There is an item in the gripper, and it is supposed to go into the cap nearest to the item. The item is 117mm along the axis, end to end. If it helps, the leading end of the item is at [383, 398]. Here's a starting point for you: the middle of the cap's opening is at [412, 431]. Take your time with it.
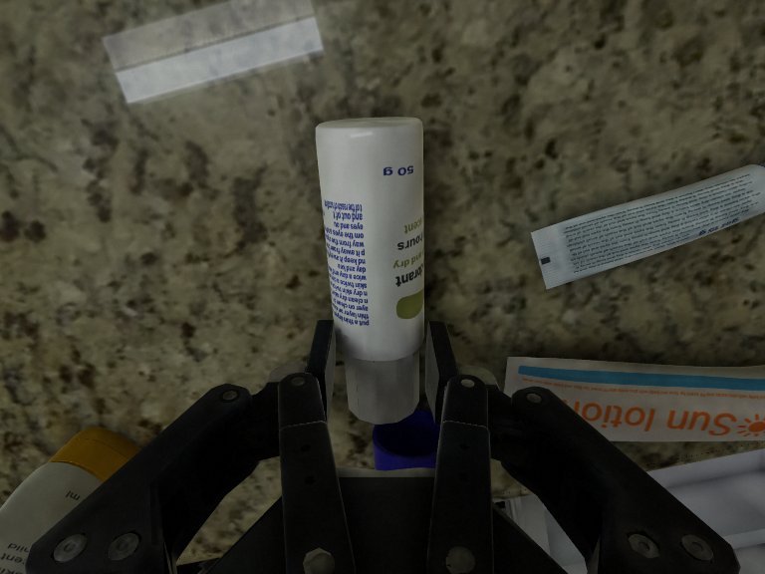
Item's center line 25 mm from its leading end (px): [380, 352]
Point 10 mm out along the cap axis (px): [411, 413]
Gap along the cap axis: 16.7 mm
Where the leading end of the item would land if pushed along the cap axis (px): [384, 429]
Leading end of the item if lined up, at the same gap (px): [411, 400]
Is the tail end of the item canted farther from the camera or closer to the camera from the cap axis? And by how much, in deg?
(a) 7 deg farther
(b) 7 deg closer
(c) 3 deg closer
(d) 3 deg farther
b
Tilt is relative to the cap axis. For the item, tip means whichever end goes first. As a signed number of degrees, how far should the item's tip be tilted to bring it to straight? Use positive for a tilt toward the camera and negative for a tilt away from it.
+7°
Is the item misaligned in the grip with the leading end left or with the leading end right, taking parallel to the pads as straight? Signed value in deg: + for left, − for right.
-4
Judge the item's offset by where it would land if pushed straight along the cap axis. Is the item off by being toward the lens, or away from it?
Away from the lens, 1.9 mm.
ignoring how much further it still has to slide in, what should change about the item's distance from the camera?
make it closer
